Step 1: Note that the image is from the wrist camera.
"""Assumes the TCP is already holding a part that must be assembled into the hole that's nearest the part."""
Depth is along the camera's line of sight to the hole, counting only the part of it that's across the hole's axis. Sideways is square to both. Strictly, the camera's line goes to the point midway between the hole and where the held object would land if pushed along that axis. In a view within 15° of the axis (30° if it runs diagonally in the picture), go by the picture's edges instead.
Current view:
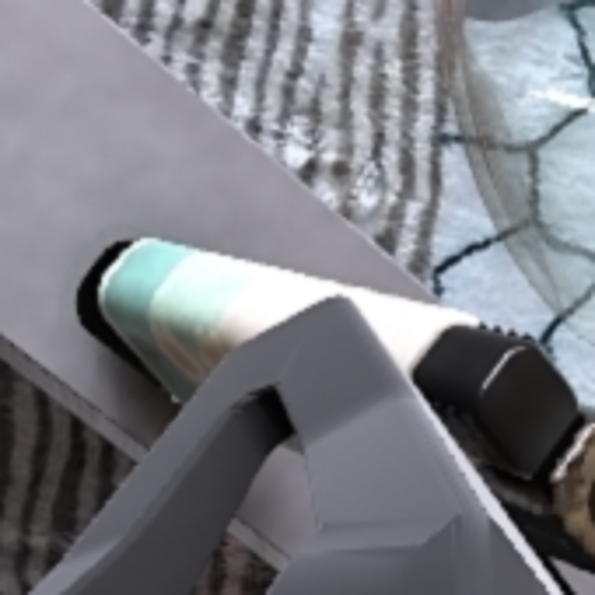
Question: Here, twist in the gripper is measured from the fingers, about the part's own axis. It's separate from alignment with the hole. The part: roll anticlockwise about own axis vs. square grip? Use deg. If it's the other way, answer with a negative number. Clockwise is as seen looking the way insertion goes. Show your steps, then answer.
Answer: Across its leading end, its midline runs from (139, 360) to (202, 288)
Square in the fingers, that would run from (138, 358) to (203, 289)
So it's rolled about 2° anticlockwise
Answer: 2
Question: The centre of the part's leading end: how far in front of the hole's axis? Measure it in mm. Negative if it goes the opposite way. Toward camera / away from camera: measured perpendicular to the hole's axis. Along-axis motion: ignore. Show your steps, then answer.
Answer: Leading end at (171, 323), hole at (162, 323)
Gap along the axis ≈ 1.8 mm
Pushed straight in, it lands at (166, 322)
Its miss has a component of 2.6 px away from the viewer
Scale that way ≈ 7.28 px/mm
Offset = 2.6 / 7.28 = 0.4 mm
Answer: -0.4
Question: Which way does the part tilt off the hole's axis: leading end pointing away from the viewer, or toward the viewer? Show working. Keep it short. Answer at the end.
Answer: If it were straight, the part would be seen about 22° from end-on
It's seen about 28° from end-on
Its rear end leans 28 - 22 = 6° away from the viewer, so its leading end points toward the viewer
Answer: Toward
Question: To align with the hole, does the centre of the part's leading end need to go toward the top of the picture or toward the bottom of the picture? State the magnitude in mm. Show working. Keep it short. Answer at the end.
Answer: Leading end at (171, 323), hole at (162, 323)
Gap along the axis ≈ 1.8 mm
Pushed straight in, it lands at (166, 322)
Its miss has a component of 2.8 px toward the top of the picture
Scale that way ≈ 8.15 px/mm
Offset = 2.8 / 8.15 = 0.3 mm
Answer: 0.3 mm down
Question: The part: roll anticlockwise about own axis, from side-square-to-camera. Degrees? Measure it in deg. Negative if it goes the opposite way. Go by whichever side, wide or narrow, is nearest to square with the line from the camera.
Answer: -27
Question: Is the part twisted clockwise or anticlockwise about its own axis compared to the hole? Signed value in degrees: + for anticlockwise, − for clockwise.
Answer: -9
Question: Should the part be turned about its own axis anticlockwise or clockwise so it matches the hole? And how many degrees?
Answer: 9 deg anticlockwise
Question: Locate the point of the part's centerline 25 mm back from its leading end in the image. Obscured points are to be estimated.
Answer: (268, 355)
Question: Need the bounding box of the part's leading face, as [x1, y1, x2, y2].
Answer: [95, 238, 243, 408]
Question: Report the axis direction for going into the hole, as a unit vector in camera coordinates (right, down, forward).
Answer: [-0.41, 0.12, 0.90]
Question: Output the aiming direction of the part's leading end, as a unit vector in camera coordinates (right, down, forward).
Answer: [-0.49, 0.09, 0.87]
